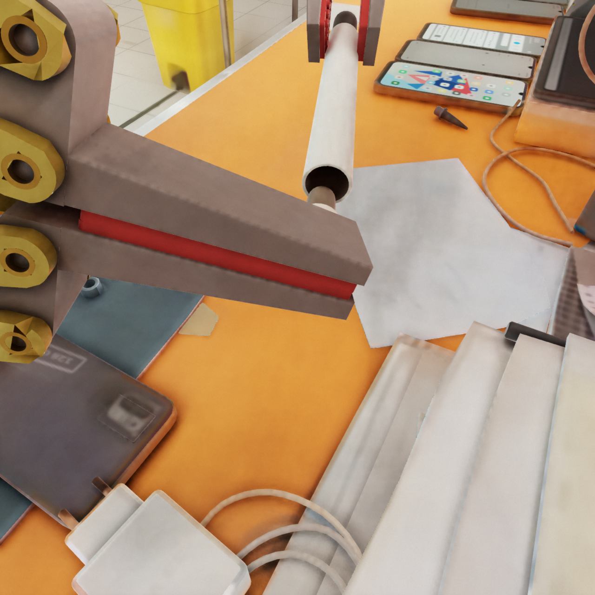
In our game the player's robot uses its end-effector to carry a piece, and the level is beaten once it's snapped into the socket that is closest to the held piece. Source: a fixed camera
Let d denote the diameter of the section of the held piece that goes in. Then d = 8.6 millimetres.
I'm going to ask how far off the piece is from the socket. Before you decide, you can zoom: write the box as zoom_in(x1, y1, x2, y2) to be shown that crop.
zoom_in(280, 130, 380, 230)
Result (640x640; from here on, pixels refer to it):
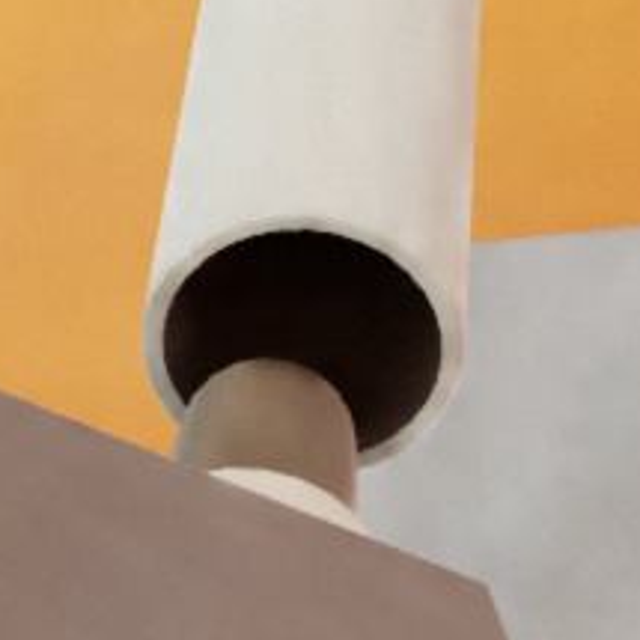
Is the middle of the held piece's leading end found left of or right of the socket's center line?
left
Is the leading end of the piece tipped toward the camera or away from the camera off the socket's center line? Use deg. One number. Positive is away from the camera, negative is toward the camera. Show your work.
If it were straight, the piece would be seen about 38° from end-on
It's seen about 21° from end-on
Its tail end leans 38 - 21 = 17° toward the camera, so its leading end points away from the camera
So: +17
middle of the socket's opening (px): (301, 352)
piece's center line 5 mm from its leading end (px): (261, 479)
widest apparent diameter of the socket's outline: 280 px
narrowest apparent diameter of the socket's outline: 232 px
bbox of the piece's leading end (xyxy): [179, 353, 356, 521]
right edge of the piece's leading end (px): (356, 449)
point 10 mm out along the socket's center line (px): (284, 488)
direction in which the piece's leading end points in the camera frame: [0.10, -0.55, 0.83]
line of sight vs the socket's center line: 36°
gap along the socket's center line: 2.6 mm
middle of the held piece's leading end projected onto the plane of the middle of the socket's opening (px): (272, 405)
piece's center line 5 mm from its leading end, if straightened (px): (259, 507)
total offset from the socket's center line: 3.3 mm
